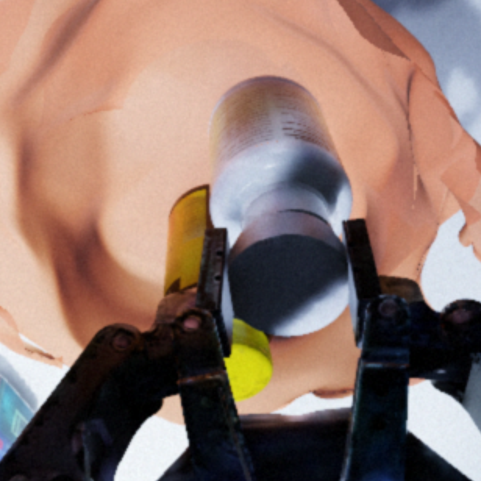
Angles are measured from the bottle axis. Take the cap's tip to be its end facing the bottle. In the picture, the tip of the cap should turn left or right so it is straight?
left

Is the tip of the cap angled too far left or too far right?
Too far right

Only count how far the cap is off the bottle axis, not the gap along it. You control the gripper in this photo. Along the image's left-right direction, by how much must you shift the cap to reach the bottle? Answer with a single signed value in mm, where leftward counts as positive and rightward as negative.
-1.8 mm

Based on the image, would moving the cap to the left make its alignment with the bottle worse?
Yes

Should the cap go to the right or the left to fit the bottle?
It should go to the right.

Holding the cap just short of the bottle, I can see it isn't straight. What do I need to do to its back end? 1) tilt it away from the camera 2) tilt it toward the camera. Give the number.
1

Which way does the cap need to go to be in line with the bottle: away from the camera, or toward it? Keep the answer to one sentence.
It needs to go away from the camera.

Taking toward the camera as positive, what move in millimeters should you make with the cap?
-6.1 mm

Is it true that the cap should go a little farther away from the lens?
Yes
